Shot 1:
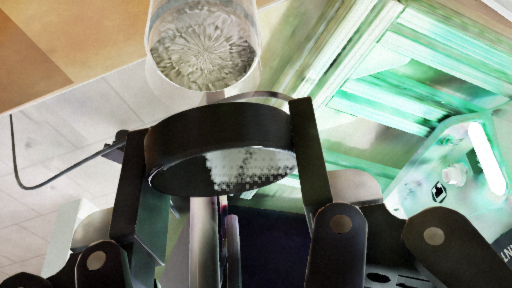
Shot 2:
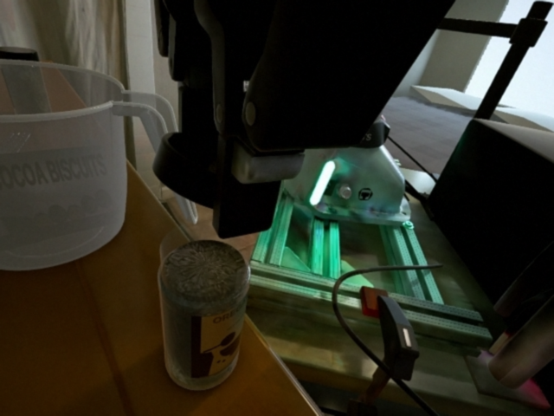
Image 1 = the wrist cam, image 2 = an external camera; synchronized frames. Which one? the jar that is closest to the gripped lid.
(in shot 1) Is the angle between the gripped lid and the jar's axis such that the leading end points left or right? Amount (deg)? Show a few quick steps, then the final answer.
Leading end at [220, 137]
10 mm back along its center line: [225, 168]
If it were straight, that would be at [221, 163]
The difference has a component of 3.6 px right
At about 3.45 px/mm, that's 3.6 / 3.45 = 1.0 mm
Its tail end leans asin(1.0 / 10) = 6° that way, so its leading end points left
Final answer: Left, 6°

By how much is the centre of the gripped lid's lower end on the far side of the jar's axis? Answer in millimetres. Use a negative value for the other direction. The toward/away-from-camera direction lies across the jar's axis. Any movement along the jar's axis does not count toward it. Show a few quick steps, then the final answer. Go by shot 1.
Shot 1: leading end at [220, 137], jar at [204, 53]
Shot 2: leading end at [208, 183], jar at [206, 265]
Let g be the gap along the axis, d the offset away from shot 1's camera, and s the offset to the right in shot 1
s ≈ 4.9 mm
In shot 1 it looks 24.7 mm out along the axis: 0.59 g + 0.81 d - 0.02 s = 24.7
In shot 2 it looks -0.2 mm across the axis (right is positive): 1.0 d - 0.06 s = -0.2
Solving: g = 41.9 mm, d = 0.1 mm
Final answer: +0.1

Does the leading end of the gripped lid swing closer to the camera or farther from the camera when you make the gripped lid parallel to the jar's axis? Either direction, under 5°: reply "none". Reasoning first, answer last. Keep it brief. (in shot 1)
If it were straight, the gripped lid would be seen about 48° from end-on
It's seen about 67° from end-on
Its tail end leans 67 - 48 = 19° farther from the camera, so its leading end points closer to the camera
Final answer: Farther
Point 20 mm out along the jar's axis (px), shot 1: [204, 89]
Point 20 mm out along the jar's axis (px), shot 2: [207, 232]
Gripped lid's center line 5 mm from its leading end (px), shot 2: [213, 173]
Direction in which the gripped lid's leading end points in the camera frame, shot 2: [-0.43, 0.84, 0.34]
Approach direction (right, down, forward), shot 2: [-0.16, 0.83, 0.54]
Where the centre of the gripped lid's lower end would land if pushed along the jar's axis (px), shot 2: [206, 257]
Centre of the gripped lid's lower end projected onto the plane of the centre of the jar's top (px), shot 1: [217, 53]

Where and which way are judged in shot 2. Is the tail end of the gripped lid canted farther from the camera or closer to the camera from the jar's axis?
Farther
